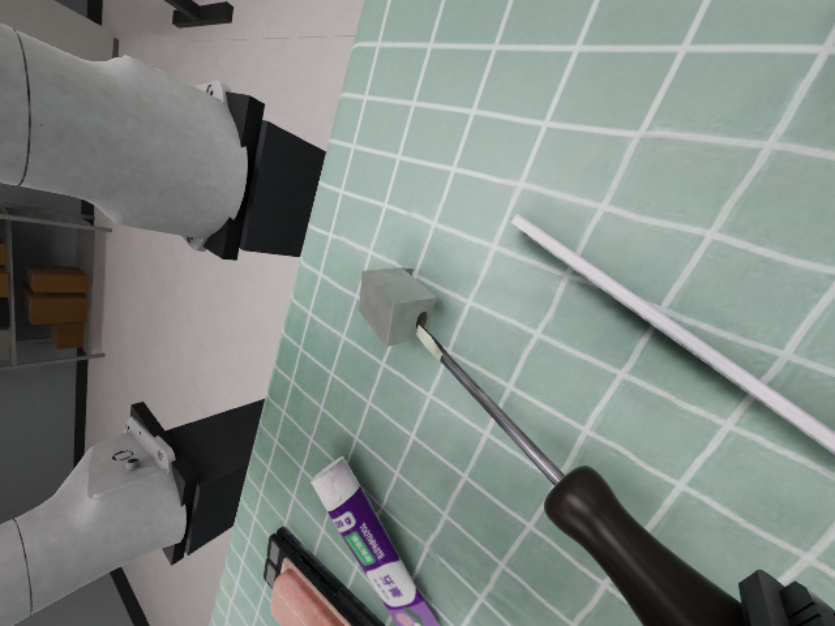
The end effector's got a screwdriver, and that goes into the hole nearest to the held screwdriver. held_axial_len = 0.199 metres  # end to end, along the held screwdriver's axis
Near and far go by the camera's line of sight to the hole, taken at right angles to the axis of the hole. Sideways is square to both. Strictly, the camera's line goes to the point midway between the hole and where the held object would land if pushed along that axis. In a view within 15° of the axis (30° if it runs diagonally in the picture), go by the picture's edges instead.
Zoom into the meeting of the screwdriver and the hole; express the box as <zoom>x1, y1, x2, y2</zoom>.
<zoom>340, 260, 480, 400</zoom>
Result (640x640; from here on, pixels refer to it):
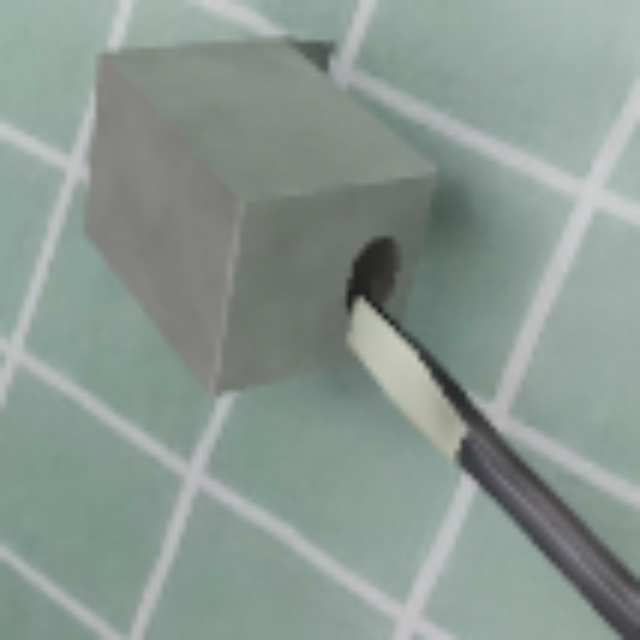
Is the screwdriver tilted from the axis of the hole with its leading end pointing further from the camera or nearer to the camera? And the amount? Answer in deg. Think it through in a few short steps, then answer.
Leading end at (355, 318)
30 mm back along its center line: (495, 465)
If it were straight, that would be at (493, 462)
The difference has a component of 3.5 px further from the camera
At about 4.7 px/mm, that's 3.5 / 4.7 = 0.7 mm
Its tail end leans asin(0.7 / 30) = 1° that way, so its leading end points nearer to the camera
Final answer: Nearer, 1 deg
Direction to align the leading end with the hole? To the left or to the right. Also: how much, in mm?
Right, 5.5 mm
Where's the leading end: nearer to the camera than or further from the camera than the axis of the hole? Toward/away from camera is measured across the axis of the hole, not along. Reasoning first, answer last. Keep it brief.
Leading end at (355, 318), hole at (373, 278)
Gap along the axis ≈ 10.3 mm
Pushed straight in, it lands at (315, 276)
Its miss has a component of 41.6 px nearer to the camera
Scale that way ≈ 4.87 px/mm
Offset = 41.6 / 4.87 = 8.5 mm
Final answer: Nearer
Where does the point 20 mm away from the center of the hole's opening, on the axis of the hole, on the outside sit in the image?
(456, 360)
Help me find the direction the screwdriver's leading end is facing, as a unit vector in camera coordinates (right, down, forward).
[-0.53, -0.53, 0.66]
